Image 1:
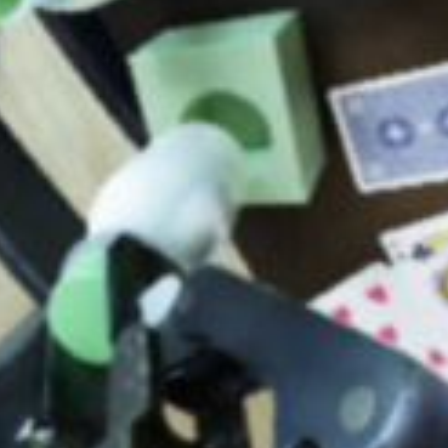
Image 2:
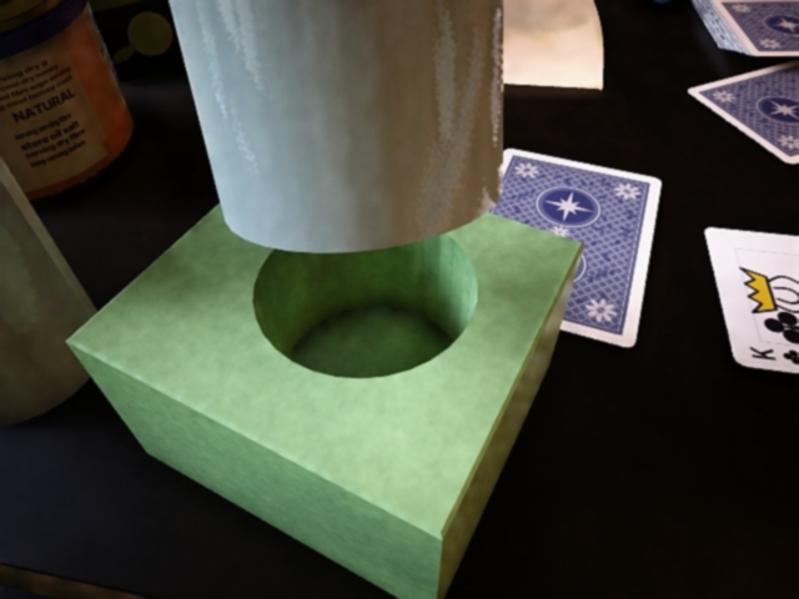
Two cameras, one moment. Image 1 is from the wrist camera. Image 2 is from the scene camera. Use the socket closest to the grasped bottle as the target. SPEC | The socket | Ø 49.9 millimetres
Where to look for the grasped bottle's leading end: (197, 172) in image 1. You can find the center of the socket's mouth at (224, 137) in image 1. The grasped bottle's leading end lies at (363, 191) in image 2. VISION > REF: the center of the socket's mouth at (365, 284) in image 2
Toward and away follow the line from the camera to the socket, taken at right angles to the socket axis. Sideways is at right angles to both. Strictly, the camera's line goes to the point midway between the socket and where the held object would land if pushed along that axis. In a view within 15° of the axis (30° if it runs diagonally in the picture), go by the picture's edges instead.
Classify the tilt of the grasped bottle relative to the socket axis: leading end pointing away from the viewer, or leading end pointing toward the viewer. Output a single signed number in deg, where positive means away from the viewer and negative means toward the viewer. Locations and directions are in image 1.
18.8
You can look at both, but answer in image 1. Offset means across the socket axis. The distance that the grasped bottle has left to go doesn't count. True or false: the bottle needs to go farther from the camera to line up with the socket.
False
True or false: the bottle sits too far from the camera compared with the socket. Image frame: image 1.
True
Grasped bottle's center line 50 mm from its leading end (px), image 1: (178, 199)
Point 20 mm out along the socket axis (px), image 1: (211, 153)
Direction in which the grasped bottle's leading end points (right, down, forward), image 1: [0.17, -0.15, 0.97]
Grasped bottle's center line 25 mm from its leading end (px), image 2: (345, 39)
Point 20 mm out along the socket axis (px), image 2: (359, 216)
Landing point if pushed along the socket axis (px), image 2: (373, 305)
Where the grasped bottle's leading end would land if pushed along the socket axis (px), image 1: (218, 145)
